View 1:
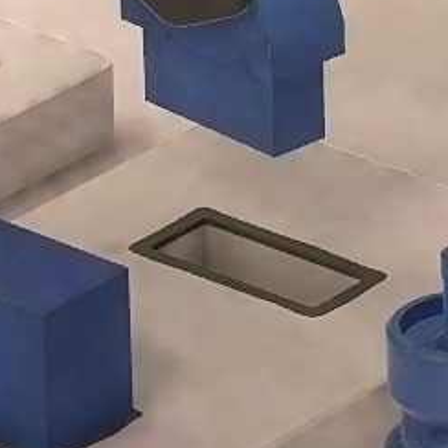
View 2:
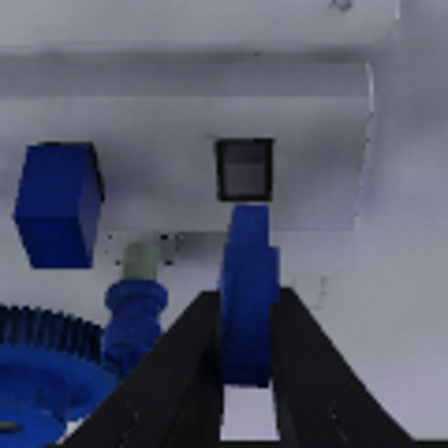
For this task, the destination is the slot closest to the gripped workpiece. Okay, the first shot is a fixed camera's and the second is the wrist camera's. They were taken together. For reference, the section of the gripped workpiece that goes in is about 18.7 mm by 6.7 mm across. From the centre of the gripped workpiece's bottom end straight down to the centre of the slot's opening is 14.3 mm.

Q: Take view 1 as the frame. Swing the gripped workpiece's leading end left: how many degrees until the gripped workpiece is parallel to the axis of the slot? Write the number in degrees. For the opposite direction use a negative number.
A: 0.4
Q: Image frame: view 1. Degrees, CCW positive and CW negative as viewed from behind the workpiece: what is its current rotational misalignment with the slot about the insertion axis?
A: -7.6°
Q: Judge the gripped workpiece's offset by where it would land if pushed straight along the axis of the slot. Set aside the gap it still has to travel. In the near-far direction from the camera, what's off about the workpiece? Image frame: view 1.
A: It's too far from the camera.
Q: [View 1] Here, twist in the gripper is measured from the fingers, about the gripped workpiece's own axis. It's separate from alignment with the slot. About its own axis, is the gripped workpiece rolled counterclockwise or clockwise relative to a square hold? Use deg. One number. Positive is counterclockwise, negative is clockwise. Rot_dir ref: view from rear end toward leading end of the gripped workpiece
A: -11.0
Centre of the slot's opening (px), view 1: (258, 262)
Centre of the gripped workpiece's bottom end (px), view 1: (234, 119)
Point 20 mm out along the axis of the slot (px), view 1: (255, 73)
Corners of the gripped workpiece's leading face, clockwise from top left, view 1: (144, 100), (195, 80), (326, 138), (275, 159)
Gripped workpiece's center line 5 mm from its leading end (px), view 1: (233, 71)
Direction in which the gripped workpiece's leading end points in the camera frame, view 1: [0.02, 0.90, 0.43]
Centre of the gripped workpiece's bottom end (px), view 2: (245, 230)
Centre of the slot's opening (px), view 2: (244, 172)
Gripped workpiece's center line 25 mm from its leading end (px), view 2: (245, 367)
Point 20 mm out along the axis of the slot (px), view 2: (244, 266)
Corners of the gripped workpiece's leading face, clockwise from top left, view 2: (234, 203), (268, 205), (255, 255), (223, 253)
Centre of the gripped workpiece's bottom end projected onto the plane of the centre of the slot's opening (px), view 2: (245, 164)
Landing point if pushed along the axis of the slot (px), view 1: (237, 253)
